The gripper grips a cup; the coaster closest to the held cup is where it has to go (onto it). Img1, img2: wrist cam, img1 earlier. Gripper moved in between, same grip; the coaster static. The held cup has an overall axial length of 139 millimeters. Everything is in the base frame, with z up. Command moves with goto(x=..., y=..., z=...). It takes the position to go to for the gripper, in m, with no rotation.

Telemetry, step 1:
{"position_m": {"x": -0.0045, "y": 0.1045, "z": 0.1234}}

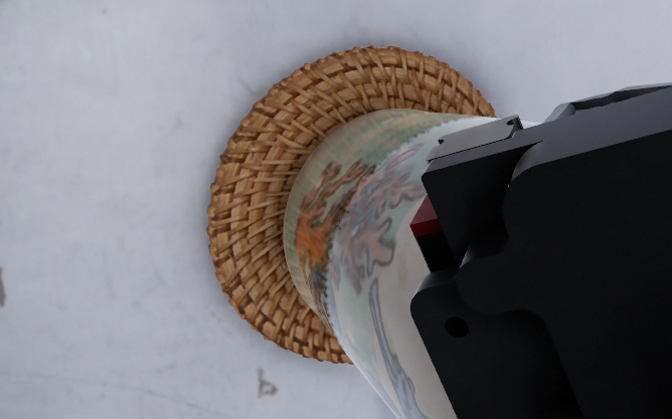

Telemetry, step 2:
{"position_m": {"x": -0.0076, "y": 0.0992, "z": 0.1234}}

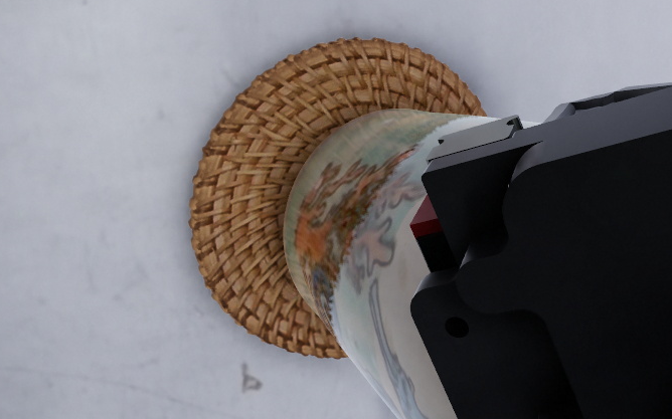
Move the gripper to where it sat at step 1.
goto(x=-0.0045, y=0.1045, z=0.1234)
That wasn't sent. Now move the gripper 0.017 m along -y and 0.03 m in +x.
goto(x=0.0224, y=0.0822, z=0.1234)
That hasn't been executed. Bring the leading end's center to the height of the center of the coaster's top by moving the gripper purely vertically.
goto(x=-0.0076, y=0.0992, z=0.1204)
